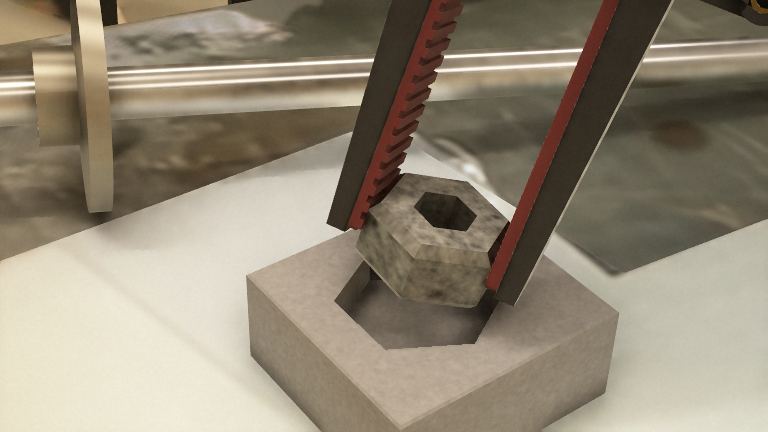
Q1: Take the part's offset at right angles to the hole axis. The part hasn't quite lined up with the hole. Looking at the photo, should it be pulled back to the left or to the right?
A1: It should be pulled back to the left.

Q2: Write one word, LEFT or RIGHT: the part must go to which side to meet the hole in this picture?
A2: LEFT

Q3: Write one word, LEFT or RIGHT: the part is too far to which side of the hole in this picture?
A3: RIGHT

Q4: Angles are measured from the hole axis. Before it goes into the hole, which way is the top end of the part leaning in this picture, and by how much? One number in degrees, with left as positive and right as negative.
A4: -13.2°

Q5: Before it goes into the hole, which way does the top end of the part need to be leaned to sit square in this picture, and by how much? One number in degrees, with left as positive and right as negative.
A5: 13.2°

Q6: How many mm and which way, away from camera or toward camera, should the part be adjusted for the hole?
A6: 2.0 mm toward the camera.

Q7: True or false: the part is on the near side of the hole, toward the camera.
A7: False

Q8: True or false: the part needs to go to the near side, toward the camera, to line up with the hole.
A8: True

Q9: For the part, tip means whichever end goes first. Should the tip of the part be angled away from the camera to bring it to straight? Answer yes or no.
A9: yes

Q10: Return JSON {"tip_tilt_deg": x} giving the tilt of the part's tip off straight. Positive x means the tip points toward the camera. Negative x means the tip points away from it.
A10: {"tip_tilt_deg": 1.9}
